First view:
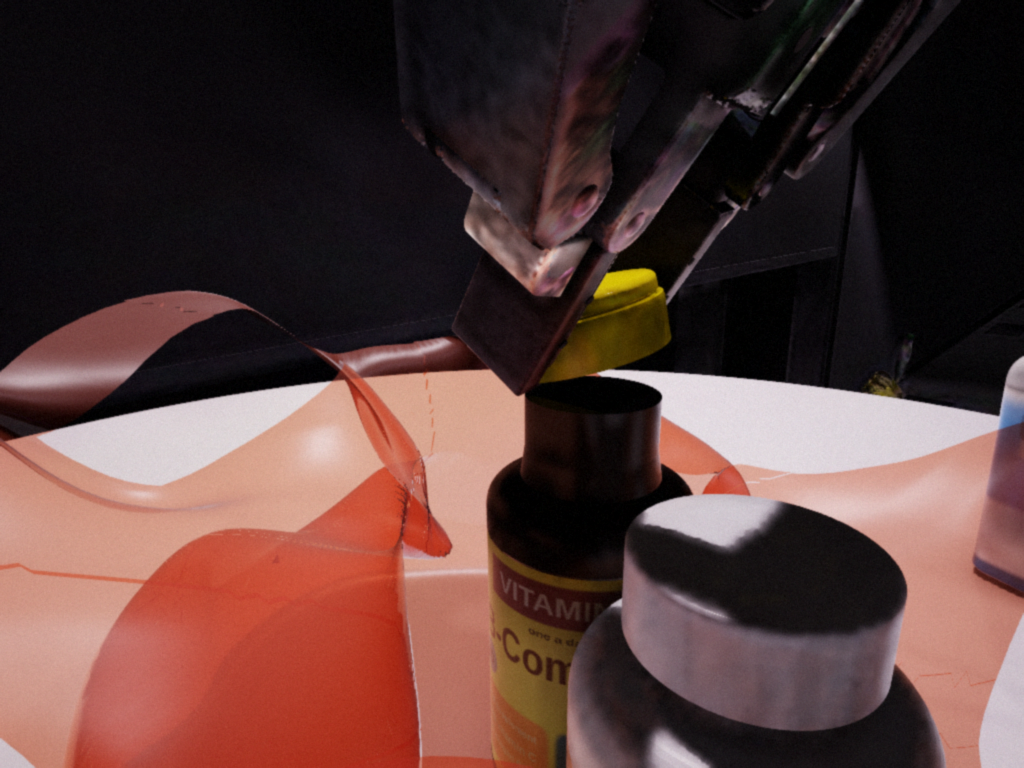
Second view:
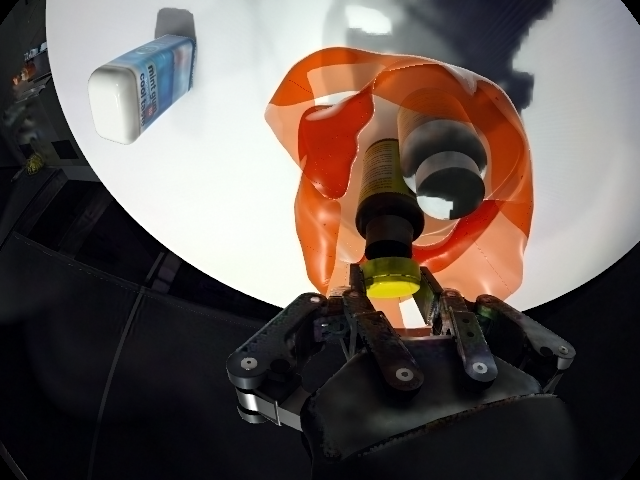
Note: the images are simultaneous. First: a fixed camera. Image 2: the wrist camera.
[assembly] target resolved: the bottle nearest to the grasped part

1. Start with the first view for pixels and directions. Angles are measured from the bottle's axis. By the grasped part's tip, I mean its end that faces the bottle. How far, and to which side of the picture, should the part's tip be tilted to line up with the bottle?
14.2° to the left
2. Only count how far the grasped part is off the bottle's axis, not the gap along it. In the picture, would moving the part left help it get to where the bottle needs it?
No
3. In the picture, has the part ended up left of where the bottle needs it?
Yes
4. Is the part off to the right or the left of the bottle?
It's off to the left.
